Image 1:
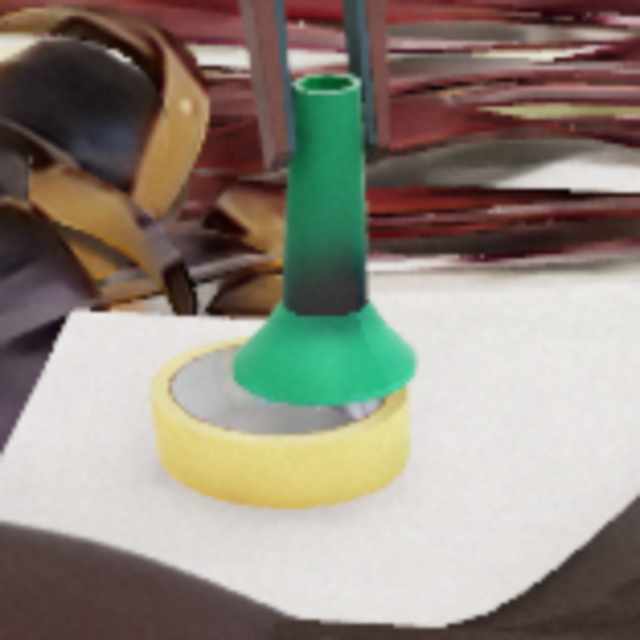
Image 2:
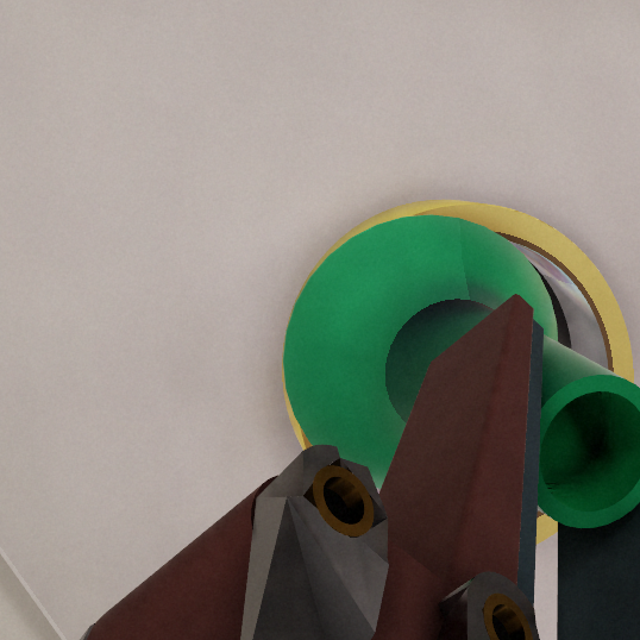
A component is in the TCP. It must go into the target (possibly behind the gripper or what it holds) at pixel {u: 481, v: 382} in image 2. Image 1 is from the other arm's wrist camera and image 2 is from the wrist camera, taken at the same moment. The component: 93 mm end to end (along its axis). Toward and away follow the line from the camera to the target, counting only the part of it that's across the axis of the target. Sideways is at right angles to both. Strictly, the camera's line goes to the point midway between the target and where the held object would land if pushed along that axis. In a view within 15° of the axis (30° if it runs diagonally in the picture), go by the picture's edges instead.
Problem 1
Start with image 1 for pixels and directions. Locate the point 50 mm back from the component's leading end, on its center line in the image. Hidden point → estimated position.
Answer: (324, 221)
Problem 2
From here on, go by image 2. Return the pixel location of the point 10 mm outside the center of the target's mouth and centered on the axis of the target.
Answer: (494, 388)
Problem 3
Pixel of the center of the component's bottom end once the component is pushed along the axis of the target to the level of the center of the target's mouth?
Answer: (422, 350)
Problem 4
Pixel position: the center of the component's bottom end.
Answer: (427, 352)
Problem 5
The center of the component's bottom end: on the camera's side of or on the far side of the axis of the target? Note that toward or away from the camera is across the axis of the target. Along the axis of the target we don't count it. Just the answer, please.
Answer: Camera's side
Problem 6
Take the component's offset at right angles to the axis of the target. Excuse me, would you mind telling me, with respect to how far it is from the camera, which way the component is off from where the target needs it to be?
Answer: Too near the camera
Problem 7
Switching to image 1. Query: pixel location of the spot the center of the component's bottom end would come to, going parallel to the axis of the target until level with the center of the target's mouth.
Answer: (323, 379)
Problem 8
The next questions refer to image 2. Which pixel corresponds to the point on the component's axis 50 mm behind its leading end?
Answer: (493, 397)
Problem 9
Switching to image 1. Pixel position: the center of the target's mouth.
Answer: (279, 387)
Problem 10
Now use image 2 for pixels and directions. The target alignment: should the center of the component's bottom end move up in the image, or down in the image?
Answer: Down
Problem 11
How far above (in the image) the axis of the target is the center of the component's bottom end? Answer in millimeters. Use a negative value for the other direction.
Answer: +1
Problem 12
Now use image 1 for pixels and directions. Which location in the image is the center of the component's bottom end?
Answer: (324, 367)
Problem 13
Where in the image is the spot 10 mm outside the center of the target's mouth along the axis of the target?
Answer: (279, 360)
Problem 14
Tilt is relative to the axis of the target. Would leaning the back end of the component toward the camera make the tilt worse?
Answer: No
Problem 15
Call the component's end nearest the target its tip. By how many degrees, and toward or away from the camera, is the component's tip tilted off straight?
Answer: 2.1 degrees, toward the camera.
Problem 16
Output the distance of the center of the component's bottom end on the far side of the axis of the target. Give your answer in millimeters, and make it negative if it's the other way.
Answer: +8
